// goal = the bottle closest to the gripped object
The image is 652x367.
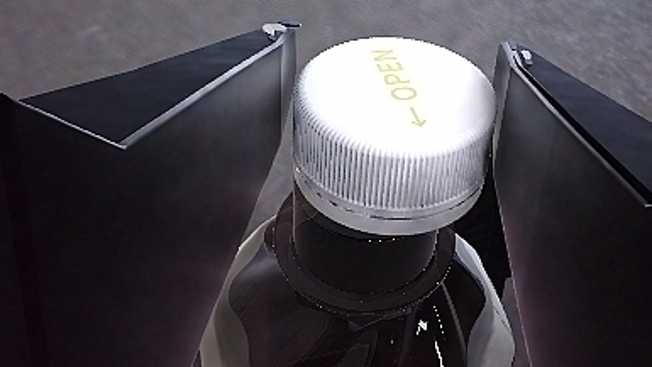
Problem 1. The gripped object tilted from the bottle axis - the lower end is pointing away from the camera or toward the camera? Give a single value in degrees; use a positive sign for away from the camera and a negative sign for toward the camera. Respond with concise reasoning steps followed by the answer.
Lower end at [389, 165]
10 mm back along its center line: [394, 114]
If it were straight, that would be at [394, 118]
The difference has a component of 4.9 px away from the camera
At about 4.57 px/mm, that's 4.9 / 4.57 = 1.1 mm
Its back end leans asin(1.1 / 10) = 6° that way, so its lower end points toward the camera
=> -6
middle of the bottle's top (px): [370, 178]
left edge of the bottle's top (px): [294, 170]
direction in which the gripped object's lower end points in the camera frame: [-0.08, 0.86, 0.50]
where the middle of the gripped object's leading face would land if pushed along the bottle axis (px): [387, 180]
